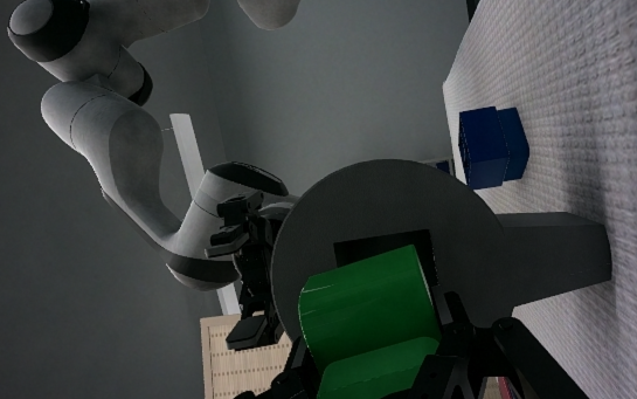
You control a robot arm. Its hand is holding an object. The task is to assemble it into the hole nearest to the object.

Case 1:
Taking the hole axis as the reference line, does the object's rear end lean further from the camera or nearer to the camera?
further
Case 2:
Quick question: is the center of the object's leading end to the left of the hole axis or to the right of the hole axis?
left
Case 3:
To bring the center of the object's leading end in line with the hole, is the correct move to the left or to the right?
right
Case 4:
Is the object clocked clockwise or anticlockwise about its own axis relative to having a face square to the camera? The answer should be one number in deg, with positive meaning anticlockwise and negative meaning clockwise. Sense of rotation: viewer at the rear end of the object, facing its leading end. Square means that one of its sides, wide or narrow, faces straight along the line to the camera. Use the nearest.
23
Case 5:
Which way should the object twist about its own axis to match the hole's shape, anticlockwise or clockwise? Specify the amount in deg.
clockwise, 9°
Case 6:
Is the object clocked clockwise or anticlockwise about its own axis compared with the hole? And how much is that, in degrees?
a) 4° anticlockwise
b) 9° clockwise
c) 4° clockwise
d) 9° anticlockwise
d
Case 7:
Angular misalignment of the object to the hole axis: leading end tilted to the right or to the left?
left
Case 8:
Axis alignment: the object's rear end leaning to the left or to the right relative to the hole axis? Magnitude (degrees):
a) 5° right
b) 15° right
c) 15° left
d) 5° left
a
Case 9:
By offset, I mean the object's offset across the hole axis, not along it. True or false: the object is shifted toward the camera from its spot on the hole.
False
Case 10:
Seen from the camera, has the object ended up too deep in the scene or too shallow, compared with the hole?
Too deep
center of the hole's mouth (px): (388, 283)
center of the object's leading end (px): (378, 310)
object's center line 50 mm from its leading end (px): (374, 363)
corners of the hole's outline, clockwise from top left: (332, 242), (429, 228), (444, 324), (349, 334)
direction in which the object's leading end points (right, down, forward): [0.05, -0.17, 0.98]
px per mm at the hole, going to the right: 1.5
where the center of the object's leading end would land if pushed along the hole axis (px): (383, 290)
